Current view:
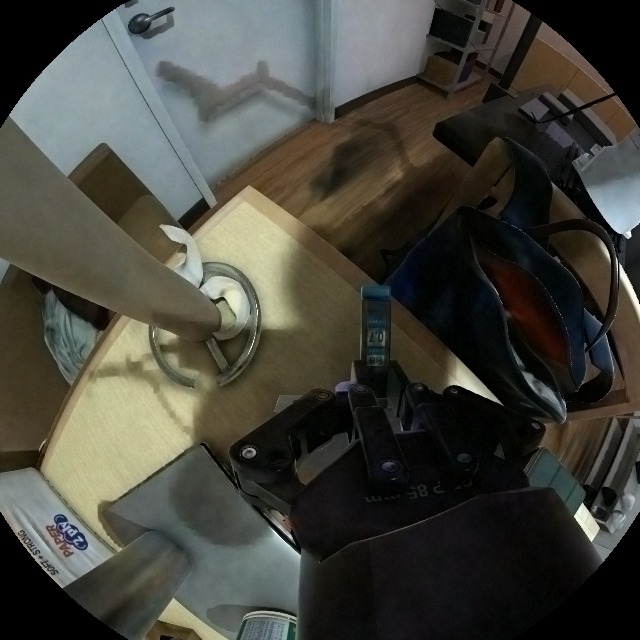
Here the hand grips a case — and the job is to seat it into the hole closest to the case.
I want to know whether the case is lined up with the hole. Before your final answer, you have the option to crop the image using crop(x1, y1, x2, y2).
crop(280, 260, 460, 440)
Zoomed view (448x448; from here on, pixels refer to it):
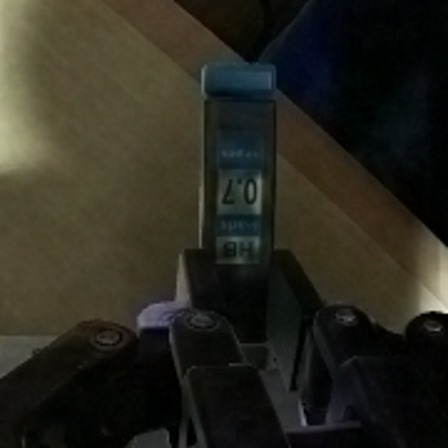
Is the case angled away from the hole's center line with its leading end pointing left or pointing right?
right
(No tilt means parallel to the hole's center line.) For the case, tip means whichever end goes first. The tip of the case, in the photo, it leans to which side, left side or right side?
right
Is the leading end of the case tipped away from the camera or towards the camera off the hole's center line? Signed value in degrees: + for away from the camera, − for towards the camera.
-11
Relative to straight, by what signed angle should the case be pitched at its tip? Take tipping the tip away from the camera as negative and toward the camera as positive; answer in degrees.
-11°
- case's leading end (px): (231, 340)
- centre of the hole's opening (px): (232, 358)
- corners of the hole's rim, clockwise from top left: (189, 348), (267, 345), (278, 368), (194, 372)
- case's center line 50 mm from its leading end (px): (238, 156)
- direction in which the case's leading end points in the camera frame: [-0.01, 1.00, 0.01]
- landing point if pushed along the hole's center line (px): (230, 359)
